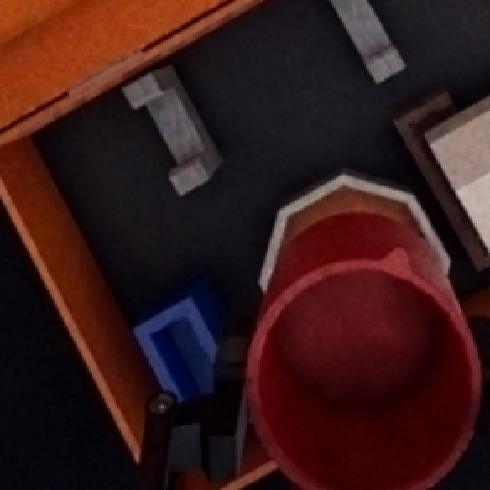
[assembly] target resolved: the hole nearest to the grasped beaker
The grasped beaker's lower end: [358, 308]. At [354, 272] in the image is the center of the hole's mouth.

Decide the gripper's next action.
Move the grasped beaker 1.1 mm to the left and 9.1 mm away from the viewer. Then guide it straight in.
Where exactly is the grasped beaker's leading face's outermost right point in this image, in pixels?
[453, 307]
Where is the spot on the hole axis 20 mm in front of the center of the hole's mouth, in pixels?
[355, 295]
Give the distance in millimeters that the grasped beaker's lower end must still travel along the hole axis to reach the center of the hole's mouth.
50.9 mm
